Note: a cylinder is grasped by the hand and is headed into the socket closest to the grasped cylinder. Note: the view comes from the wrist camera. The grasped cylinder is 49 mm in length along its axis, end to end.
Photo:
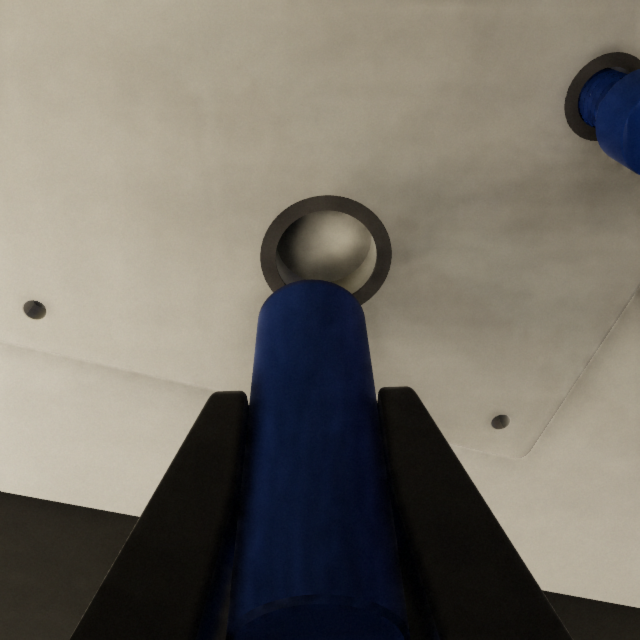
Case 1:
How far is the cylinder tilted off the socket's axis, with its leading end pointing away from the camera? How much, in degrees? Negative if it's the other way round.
-4.9
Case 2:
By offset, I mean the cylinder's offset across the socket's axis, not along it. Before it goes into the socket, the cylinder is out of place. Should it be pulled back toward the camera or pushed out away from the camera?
Pulled back
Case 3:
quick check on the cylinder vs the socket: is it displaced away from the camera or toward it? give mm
away from the camera, 4.3 mm
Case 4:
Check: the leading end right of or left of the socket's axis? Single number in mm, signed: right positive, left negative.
-3.3
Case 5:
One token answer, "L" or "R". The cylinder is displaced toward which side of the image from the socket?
L
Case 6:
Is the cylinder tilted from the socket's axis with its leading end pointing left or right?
Right
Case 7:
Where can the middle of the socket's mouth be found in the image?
[326, 258]
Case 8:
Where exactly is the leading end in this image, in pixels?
[311, 323]
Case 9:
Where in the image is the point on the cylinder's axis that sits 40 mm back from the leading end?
[316, 558]
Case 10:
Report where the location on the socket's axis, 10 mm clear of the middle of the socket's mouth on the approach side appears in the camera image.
[329, 286]
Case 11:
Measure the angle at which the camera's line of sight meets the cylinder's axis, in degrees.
36.1°
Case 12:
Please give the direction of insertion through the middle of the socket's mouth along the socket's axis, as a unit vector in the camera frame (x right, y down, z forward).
[-0.05, -0.51, 0.86]
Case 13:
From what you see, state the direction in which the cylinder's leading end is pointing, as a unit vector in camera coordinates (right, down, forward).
[-0.02, -0.59, 0.81]
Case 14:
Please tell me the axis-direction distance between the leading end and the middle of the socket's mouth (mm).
13.4 mm
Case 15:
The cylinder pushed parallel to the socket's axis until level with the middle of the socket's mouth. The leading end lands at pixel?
[308, 283]
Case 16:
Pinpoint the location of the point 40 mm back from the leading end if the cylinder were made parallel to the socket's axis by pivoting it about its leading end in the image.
[325, 535]
